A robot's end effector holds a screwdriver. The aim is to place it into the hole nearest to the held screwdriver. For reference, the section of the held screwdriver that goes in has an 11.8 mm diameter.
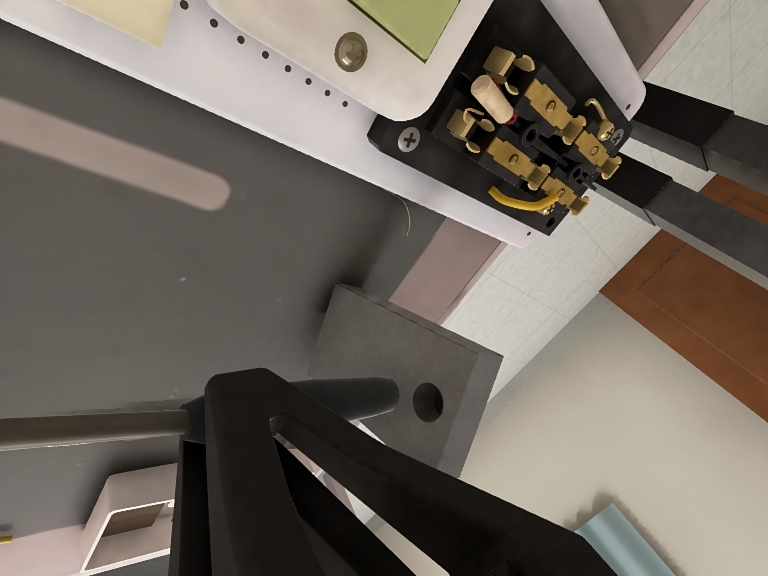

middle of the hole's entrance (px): [427, 402]
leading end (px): [390, 393]
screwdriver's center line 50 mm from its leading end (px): [248, 410]
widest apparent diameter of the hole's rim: 40 px
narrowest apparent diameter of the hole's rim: 30 px
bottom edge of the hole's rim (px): [428, 422]
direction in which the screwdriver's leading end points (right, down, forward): [0.66, 0.12, 0.74]
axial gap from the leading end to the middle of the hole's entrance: 21 mm
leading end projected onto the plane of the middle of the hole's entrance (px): [430, 392]
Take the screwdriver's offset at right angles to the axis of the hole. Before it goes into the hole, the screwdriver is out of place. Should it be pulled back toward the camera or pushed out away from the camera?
Pushed out
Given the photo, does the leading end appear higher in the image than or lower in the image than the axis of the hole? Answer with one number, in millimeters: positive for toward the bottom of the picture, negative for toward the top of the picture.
-3
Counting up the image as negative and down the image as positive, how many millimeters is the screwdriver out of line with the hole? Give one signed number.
-3 mm
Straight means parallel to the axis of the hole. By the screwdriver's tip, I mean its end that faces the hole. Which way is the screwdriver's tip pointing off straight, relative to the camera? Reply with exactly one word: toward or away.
away
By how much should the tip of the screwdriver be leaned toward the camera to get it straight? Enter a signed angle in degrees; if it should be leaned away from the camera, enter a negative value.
3°
